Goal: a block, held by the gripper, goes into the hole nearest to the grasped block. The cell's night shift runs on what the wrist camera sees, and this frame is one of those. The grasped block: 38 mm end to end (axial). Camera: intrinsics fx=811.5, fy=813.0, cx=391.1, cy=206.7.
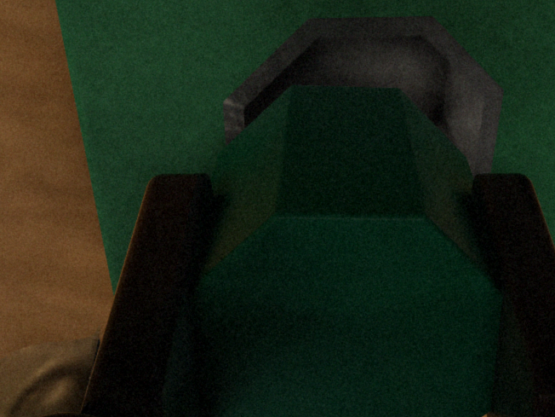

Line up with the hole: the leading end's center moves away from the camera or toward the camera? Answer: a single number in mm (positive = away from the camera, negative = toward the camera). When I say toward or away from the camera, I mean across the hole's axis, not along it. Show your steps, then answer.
Leading end at [342, 199], hole at [365, 145]
Gap along the axis ≈ 11.4 mm
Pushed straight in, it lands at [333, 158]
Its miss has a component of 4.2 px away from the camera
Scale that way ≈ 5.01 px/mm
Offset = 4.2 / 5.01 = 0.8 mm
Answer: -0.8
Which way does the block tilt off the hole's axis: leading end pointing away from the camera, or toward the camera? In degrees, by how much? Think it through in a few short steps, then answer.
Leading end at [342, 199]
30 mm back along its center line: [345, 316]
If it were straight, that would be at [375, 339]
The difference has a component of 27.5 px toward the camera
At about 5.61 px/mm, that's 27.5 / 5.61 = 4.9 mm
Its rear end leans asin(4.9 / 30) = 9° that way, so its leading end points away from the camera
Answer: away, 9°
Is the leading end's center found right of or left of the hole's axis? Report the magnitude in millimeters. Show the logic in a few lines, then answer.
Leading end at [342, 199], hole at [365, 145]
Gap along the axis ≈ 11.4 mm
Pushed straight in, it lands at [333, 158]
Its miss has a component of 34.5 px left
Scale that way ≈ 6.04 px/mm
Offset = 34.5 / 6.04 = 5.7 mm
Answer: left, 5.7 mm
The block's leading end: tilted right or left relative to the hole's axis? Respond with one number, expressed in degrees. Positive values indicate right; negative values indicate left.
5
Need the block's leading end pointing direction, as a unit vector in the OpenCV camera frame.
[-0.06, -0.49, 0.87]
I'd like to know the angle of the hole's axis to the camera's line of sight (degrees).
34°
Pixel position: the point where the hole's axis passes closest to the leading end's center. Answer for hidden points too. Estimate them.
[377, 185]
